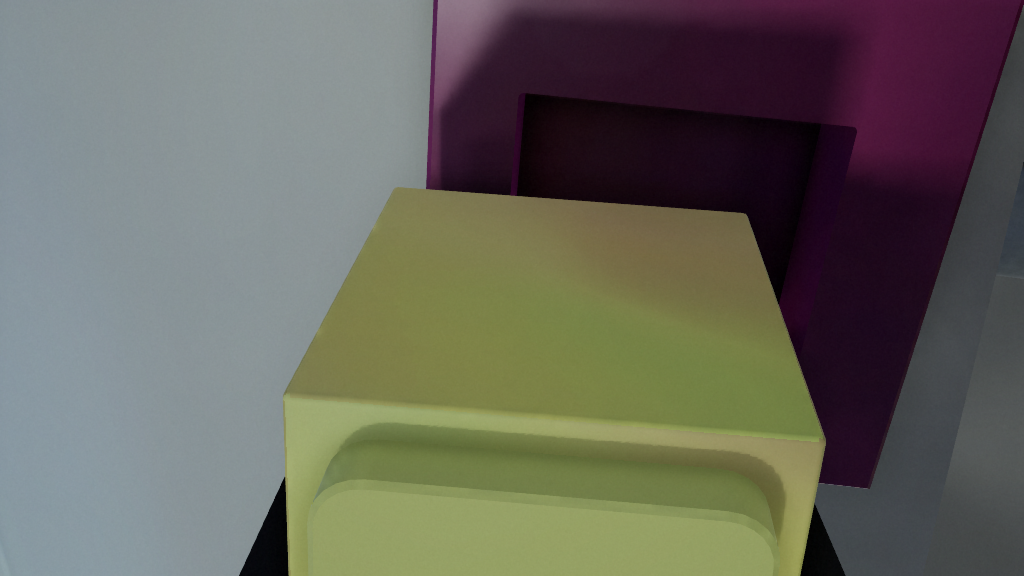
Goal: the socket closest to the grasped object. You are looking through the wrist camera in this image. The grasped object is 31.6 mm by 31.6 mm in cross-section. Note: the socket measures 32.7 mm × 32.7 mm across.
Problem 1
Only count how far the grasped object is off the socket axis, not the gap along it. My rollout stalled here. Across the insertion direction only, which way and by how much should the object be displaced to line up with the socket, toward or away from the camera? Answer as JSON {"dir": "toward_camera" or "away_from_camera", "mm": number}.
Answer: {"dir": "toward_camera", "mm": 2.7}

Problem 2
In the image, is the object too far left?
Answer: Yes

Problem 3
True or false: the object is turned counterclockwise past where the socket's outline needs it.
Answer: True

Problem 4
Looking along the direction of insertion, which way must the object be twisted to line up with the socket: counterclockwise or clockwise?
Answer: clockwise

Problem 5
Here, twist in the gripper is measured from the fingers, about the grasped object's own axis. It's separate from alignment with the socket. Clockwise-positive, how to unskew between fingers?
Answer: -7.6°

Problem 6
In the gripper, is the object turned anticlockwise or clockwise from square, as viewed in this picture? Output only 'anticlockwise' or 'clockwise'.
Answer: clockwise

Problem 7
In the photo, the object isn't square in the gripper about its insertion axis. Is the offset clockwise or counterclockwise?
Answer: Clockwise

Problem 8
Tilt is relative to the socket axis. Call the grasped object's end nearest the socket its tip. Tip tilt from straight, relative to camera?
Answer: 7.3° away from the camera.
